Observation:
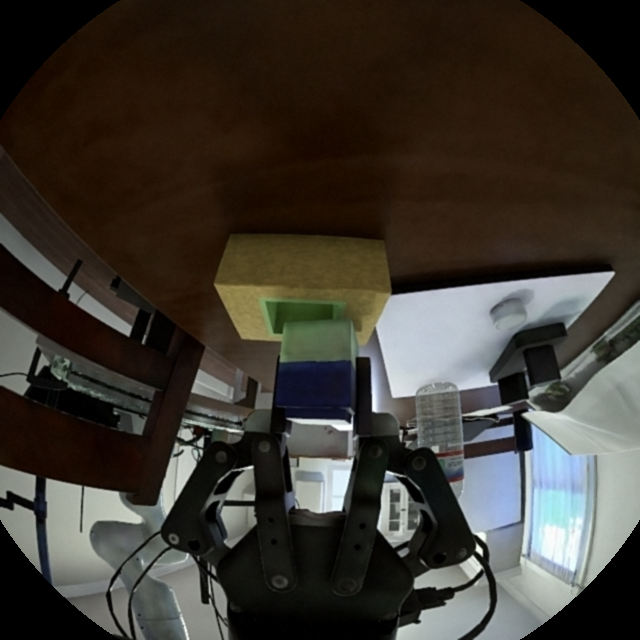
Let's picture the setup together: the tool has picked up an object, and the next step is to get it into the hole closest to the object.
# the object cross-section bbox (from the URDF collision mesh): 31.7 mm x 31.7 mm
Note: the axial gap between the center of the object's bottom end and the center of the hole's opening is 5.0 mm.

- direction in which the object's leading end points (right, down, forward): [0.05, -0.89, 0.46]
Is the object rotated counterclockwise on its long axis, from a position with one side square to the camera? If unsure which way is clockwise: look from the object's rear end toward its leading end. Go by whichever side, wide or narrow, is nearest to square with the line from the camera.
yes
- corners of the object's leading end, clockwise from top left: (283, 322), (351, 317), (358, 344), (303, 347)
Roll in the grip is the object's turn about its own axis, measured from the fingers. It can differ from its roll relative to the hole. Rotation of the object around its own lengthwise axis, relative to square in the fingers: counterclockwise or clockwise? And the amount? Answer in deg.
counterclockwise, 12 degrees
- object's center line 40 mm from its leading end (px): (320, 414)
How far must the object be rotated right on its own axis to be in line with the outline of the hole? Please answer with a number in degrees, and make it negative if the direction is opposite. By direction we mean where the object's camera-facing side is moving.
16
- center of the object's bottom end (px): (324, 334)
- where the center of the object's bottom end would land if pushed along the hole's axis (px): (324, 325)
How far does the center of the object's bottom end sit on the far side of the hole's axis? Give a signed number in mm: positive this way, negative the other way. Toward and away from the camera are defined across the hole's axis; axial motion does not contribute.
4
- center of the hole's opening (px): (302, 320)
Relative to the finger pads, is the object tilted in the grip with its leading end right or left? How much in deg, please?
right, 1 degree
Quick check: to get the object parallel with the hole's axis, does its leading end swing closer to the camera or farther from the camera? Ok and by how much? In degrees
farther, 1 degree
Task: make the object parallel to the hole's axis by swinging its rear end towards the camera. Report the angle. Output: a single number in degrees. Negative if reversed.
1
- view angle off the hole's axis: 62 degrees
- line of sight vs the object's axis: 66 degrees
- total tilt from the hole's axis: 2 degrees
